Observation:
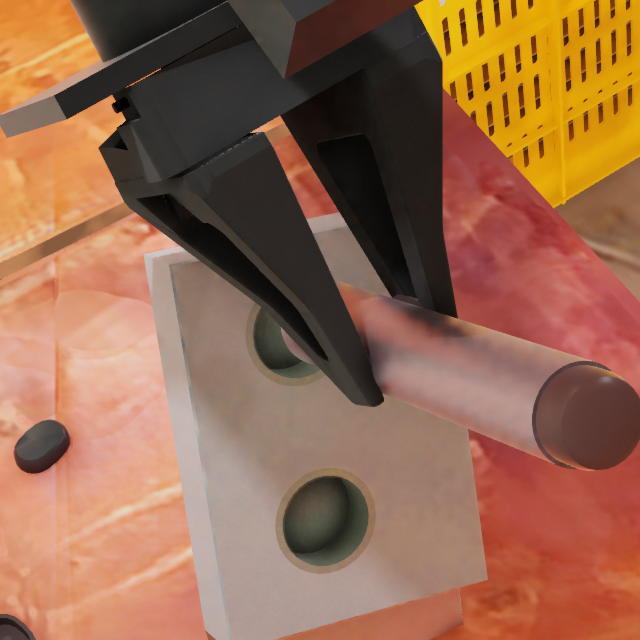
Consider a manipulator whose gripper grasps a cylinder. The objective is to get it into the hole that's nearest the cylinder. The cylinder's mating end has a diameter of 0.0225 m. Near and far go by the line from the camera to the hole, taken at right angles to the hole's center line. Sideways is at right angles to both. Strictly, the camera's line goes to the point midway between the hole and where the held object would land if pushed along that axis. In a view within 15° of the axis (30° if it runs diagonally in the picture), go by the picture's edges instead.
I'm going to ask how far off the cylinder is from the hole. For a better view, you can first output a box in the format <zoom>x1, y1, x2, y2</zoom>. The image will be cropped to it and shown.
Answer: <zoom>140, 110, 450, 420</zoom>
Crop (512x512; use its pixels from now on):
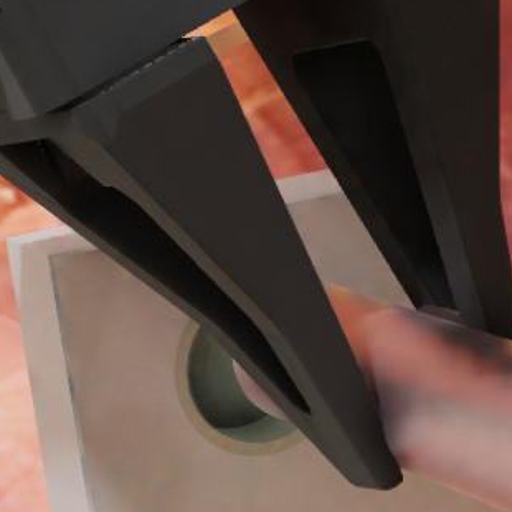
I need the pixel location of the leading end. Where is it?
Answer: (298, 348)
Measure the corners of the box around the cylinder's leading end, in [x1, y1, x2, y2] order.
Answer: [232, 277, 363, 419]
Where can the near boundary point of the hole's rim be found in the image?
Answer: (193, 337)
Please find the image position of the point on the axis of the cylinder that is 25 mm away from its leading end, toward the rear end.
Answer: (364, 372)
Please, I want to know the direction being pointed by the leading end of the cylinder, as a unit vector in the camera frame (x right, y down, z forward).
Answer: [-0.40, -0.14, 0.91]
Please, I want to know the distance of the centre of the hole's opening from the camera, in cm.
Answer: 59.4 cm
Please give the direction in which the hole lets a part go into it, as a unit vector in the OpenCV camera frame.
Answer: [-0.38, -0.16, 0.91]
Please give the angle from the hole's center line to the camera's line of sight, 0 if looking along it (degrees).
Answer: 24
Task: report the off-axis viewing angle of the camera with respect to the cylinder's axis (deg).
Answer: 25
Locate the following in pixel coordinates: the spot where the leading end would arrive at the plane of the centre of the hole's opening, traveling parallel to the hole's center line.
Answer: (241, 325)
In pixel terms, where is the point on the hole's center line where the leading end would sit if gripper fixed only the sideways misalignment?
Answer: (318, 390)
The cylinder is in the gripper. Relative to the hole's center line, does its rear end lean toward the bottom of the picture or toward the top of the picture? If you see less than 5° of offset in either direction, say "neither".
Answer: neither
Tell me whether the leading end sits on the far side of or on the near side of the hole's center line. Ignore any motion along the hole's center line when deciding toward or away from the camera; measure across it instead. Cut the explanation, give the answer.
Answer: Near side
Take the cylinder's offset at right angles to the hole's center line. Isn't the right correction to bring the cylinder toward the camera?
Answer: No
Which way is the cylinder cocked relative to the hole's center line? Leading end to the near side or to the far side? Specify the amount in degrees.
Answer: 1° to the near side
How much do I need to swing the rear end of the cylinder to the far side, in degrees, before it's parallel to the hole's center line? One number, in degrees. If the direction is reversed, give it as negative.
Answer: -1
